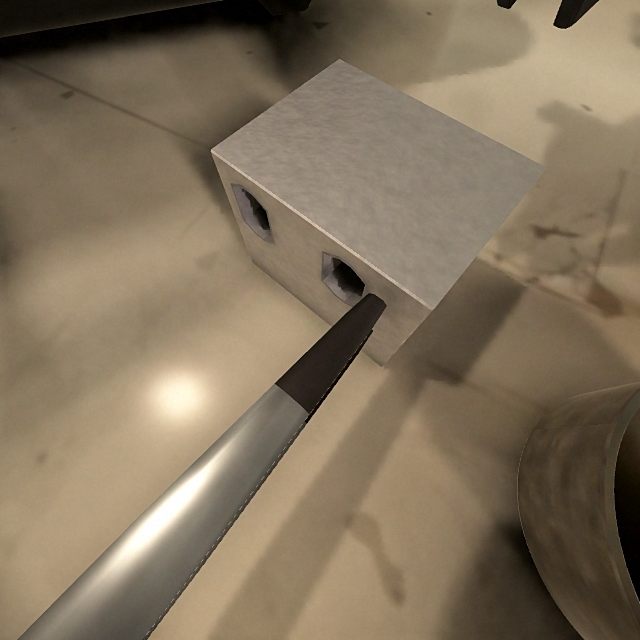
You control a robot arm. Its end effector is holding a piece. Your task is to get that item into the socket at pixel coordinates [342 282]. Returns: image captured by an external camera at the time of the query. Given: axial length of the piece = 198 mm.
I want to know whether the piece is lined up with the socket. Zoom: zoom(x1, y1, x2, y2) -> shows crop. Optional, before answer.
zoom(220, 180, 530, 490)
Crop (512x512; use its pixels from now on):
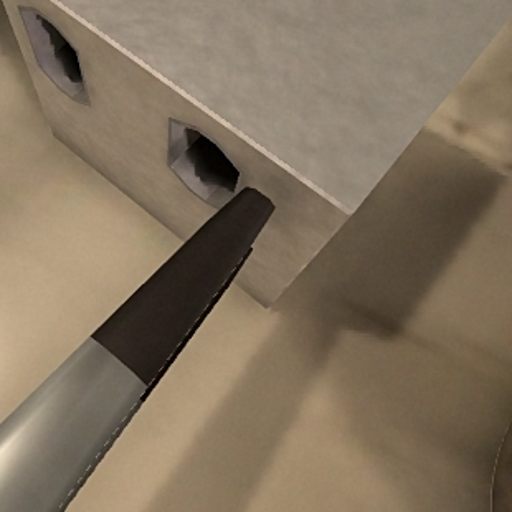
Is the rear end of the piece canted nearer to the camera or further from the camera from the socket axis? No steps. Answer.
nearer
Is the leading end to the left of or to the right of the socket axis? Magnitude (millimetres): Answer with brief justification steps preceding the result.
Leading end at x=249, y=221, socket at x=201, y=169
Gap along the axis ≈ 4.0 mm
Pushed straight in, it lands at x=264, y=203
Its miss has a component of 69.6 px to the right
Scale that way ≈ 6.13 px/mm
Offset = 69.6 / 6.13 = 11.4 mm
Final answer: 11.4 mm right
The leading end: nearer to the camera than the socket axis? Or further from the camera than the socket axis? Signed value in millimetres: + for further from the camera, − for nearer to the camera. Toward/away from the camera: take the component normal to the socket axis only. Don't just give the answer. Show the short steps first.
Leading end at x=249, y=221, socket at x=201, y=169
Gap along the axis ≈ 4.0 mm
Pushed straight in, it lands at x=264, y=203
Its miss has a component of 17.1 px nearer to the camera
Scale that way ≈ 2.66 px/mm
Offset = 17.1 / 2.66 = 6.4 mm
Final answer: -6.4
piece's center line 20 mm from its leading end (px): x=167, y=315
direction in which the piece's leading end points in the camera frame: [0.63, -0.66, 0.41]
